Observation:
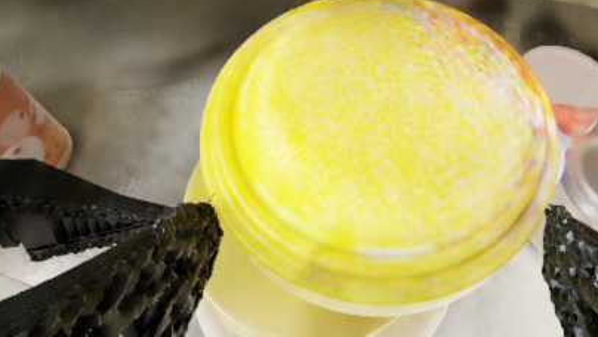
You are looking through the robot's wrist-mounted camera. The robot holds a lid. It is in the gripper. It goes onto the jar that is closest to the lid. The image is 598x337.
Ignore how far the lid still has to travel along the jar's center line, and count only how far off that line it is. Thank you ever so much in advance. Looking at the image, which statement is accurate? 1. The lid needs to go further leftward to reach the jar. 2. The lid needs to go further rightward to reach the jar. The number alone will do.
1

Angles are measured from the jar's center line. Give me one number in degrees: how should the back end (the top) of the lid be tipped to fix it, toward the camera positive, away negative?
-3.7°

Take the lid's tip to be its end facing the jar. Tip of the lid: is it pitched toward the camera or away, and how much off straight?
Away, 3.7°

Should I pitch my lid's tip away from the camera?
No.

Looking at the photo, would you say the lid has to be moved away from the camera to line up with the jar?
No

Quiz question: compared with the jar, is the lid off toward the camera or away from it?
Away from it

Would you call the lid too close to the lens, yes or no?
No
